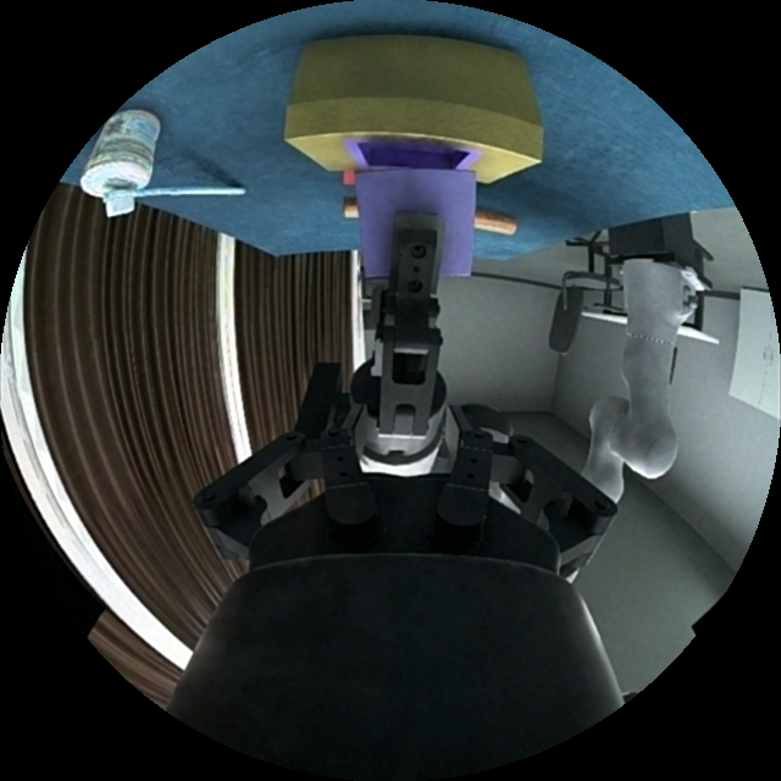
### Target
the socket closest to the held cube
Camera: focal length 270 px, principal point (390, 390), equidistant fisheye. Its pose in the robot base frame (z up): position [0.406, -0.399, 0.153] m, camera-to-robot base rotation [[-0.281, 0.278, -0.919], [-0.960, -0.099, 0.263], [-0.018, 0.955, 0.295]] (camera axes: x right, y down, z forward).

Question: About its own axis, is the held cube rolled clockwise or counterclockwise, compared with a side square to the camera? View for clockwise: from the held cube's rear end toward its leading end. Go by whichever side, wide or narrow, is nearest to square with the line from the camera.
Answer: Clockwise
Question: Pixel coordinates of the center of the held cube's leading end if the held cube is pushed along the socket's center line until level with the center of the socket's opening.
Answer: (414, 151)
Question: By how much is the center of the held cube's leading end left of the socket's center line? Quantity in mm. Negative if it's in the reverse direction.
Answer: -1.0
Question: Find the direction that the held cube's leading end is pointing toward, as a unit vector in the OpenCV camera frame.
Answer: [-0.06, -0.70, -0.71]
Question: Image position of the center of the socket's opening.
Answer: (411, 158)
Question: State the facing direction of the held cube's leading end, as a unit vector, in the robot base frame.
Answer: [0.48, -0.06, -0.88]
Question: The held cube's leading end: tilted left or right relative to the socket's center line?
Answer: Left
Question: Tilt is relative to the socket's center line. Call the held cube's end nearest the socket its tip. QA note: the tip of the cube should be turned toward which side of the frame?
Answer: Right
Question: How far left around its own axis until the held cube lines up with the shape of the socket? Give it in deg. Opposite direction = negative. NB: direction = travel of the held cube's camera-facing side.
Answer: 0
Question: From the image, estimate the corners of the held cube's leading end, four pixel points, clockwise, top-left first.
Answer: (353, 172), (454, 170), (476, 171), (366, 172)
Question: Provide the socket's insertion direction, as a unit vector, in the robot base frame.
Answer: [0.27, -0.12, -0.96]
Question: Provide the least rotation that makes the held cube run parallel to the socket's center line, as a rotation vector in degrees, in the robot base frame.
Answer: [-3, 13, -2]
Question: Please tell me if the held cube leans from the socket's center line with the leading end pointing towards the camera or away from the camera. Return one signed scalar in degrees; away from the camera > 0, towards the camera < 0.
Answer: -12
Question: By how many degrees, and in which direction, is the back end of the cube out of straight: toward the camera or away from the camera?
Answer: 12°, away from the camera
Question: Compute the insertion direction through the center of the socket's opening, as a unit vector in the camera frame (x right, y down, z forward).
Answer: [0.06, -0.83, -0.56]
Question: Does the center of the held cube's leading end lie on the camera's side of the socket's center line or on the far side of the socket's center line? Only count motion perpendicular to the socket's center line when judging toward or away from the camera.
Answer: Camera's side
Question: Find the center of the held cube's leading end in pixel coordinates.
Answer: (412, 169)
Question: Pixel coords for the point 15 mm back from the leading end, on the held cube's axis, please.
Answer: (414, 197)
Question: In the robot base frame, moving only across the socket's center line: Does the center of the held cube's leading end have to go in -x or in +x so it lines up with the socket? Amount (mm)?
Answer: 12.4 mm -x
